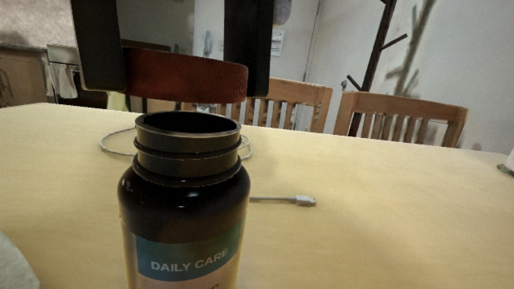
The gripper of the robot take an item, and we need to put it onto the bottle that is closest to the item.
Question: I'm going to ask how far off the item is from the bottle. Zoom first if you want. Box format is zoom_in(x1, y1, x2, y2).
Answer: zoom_in(50, 20, 260, 230)
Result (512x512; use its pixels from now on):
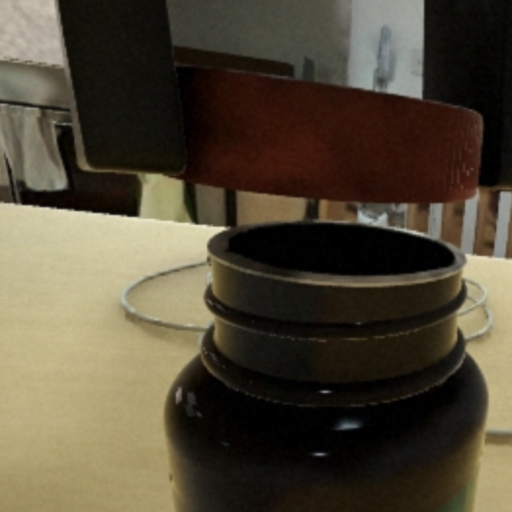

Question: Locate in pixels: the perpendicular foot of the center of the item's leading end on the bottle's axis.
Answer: [349, 179]

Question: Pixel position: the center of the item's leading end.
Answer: [329, 177]

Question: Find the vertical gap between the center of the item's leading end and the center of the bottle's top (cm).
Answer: 0.92 cm

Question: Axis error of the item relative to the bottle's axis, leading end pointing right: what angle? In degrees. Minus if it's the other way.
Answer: 0

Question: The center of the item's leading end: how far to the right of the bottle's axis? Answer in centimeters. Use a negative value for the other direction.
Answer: -0.26

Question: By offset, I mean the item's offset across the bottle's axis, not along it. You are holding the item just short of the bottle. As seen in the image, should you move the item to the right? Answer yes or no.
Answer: Yes

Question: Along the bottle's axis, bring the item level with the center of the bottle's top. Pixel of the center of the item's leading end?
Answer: [328, 242]

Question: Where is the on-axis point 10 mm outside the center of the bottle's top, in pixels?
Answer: [349, 173]

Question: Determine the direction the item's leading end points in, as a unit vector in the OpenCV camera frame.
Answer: [-0.13, 0.94, 0.32]

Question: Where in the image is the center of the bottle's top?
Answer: [347, 244]
